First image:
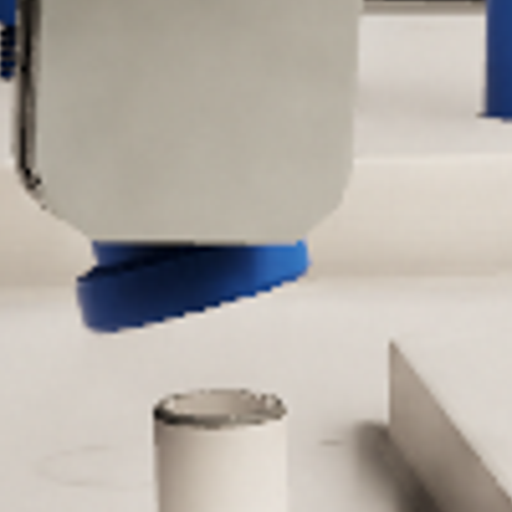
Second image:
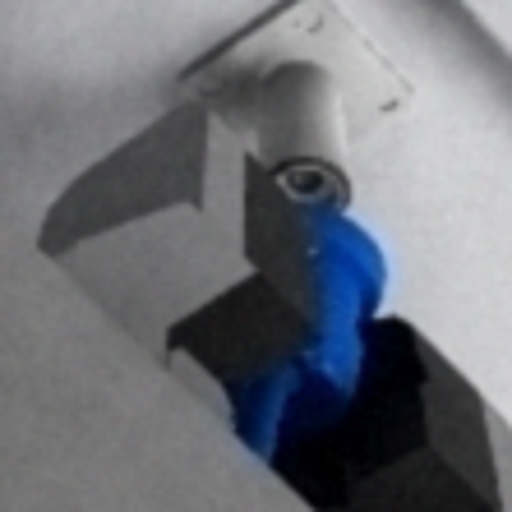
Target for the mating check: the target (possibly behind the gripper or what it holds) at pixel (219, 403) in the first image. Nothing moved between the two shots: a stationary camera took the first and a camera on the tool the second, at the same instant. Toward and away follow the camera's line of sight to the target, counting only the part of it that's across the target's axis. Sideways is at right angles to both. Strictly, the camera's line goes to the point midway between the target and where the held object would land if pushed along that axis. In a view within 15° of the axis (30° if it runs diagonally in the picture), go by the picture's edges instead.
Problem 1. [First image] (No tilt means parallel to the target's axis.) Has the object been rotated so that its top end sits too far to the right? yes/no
no

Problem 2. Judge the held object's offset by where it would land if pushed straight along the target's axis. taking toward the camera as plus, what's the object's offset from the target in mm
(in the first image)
+1.1 mm

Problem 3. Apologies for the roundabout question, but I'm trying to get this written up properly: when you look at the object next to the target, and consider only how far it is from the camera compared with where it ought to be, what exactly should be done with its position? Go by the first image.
Move it farther from the camera

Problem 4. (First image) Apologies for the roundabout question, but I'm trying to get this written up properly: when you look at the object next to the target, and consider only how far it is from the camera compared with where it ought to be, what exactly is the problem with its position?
It's too close to the camera

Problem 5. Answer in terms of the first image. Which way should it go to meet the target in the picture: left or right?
Right
